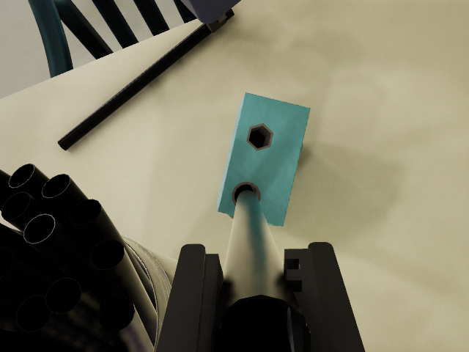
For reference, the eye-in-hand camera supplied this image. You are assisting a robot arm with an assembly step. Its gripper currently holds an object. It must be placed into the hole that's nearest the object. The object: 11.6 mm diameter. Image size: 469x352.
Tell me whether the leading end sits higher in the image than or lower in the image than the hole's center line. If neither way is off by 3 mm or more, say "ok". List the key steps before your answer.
Leading end at (247, 200), hole at (246, 196)
Gap along the axis ≈ 3.2 mm
Pushed straight in, it lands at (246, 200)
Its miss has a component of 3.8 px down in the image
Scale that way ≈ 1.77 px/mm
Offset = 3.8 / 1.77 = 2.1 mm
Answer: ok
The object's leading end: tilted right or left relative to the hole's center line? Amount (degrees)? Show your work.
Leading end at (247, 200)
50 mm back along its center line: (248, 209)
If it were straight, that would be at (256, 207)
The difference has a component of 8.5 px left
At about 2.23 px/mm, that's 8.5 / 2.23 = 3.8 mm
Its rear end leans asin(3.8 / 50) = 4° that way, so its leading end points right
Answer: Right, 4°
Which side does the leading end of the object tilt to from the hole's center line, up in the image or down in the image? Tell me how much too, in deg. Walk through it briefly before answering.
Leading end at (247, 200)
50 mm back along its center line: (248, 209)
If it were straight, that would be at (256, 207)
The difference has a component of 1.7 px down in the image
At about 2.24 px/mm, that's 1.7 / 2.24 = 0.8 mm
Its rear end leans asin(0.8 / 50) = 1° that way, so its leading end points up in the image
Answer: Up, 1°
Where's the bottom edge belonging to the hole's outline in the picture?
(246, 208)
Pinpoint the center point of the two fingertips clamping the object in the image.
(256, 281)
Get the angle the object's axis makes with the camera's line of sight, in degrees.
5°
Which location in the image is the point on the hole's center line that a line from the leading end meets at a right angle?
(246, 196)
